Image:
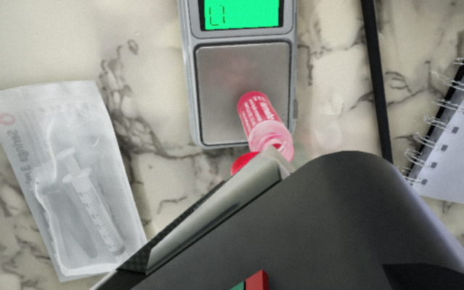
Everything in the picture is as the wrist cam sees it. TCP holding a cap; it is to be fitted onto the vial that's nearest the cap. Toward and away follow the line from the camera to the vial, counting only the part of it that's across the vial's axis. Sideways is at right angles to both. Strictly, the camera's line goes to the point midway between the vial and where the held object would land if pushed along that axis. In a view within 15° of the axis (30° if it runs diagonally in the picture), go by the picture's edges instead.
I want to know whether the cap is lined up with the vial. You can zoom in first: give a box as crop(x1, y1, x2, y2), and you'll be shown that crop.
crop(140, 50, 330, 240)
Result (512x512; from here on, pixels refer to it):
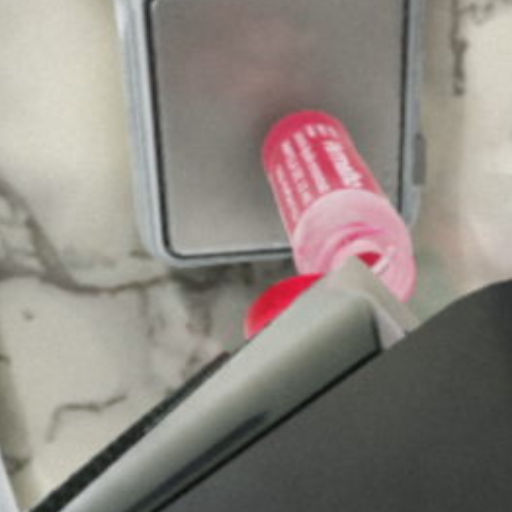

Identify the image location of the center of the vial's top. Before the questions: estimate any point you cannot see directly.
[366, 281]

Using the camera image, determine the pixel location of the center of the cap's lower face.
[305, 319]

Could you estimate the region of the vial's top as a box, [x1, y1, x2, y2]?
[316, 234, 416, 326]

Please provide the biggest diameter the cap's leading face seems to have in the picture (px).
123 px

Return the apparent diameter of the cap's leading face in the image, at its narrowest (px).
89 px

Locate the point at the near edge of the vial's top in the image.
[350, 238]

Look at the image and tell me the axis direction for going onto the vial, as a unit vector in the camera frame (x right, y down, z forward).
[-0.10, -0.42, 0.90]

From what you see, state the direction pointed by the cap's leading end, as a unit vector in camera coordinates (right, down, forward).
[-0.15, -0.62, 0.77]

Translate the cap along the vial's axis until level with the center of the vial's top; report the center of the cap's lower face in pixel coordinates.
[285, 256]

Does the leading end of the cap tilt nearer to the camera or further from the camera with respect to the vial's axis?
nearer

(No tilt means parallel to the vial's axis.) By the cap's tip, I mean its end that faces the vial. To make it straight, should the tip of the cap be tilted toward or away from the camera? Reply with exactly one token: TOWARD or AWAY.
AWAY

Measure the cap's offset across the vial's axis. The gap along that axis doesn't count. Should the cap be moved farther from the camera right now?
Yes

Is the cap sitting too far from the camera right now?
No
